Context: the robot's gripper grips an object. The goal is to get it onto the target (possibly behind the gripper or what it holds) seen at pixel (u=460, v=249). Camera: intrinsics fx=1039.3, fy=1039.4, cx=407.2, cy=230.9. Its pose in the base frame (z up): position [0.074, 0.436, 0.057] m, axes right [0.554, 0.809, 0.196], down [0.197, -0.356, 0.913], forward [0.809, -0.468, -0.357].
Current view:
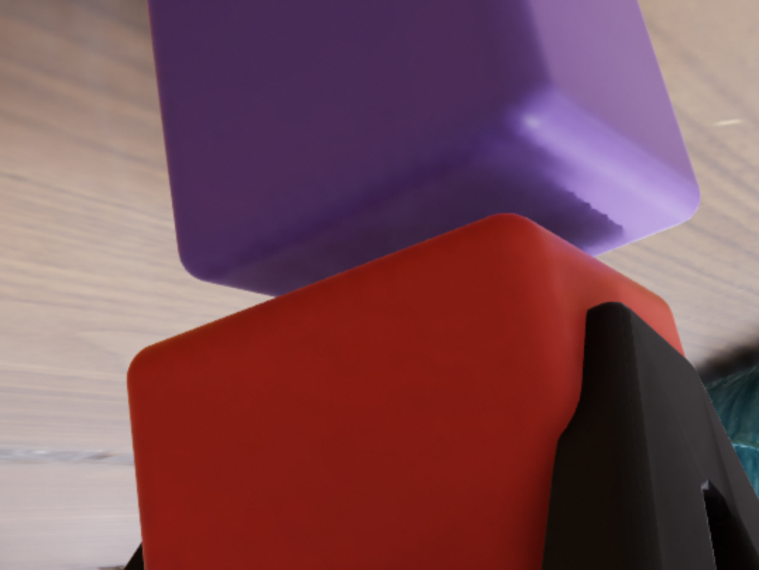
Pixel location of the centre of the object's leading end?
(414, 316)
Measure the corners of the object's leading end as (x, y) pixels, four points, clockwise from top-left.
(115, 349), (514, 195), (666, 289), (353, 390)
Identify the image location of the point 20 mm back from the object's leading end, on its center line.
(455, 520)
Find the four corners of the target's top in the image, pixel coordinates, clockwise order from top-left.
(177, 284), (542, 112), (708, 219), (409, 333)
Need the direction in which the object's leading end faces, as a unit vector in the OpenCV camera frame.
[-0.19, -0.92, 0.35]
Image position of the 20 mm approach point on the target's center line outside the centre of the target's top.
(504, 441)
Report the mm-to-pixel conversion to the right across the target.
9.7
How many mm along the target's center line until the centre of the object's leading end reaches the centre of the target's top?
6.3 mm
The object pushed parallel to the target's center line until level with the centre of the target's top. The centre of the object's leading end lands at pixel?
(402, 258)
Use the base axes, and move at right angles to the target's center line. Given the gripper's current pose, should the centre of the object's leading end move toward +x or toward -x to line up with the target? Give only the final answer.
+x
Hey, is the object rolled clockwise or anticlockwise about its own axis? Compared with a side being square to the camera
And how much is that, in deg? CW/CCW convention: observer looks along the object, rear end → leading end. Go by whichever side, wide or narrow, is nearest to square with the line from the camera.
anticlockwise, 26°
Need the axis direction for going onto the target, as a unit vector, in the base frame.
[0.00, 0.00, -1.00]
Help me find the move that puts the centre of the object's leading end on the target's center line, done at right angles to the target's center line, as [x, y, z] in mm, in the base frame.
[3.9, 4.7, 0.0]
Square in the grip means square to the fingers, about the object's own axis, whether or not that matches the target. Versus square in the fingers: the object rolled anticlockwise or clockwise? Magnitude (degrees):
clockwise, 7°
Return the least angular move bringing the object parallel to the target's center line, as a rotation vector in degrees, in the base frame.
[-1, 0, 0]
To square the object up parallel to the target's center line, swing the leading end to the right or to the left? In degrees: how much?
left, 1°
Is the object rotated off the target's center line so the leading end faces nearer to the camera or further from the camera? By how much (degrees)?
0°
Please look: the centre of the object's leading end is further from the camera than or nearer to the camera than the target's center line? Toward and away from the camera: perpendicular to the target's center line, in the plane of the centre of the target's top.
nearer
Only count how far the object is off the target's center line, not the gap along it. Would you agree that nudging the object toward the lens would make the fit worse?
Yes
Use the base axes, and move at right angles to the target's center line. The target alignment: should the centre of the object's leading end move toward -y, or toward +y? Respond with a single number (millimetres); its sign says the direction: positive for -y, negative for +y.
-4.7
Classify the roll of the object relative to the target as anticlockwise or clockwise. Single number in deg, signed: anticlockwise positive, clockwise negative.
-4
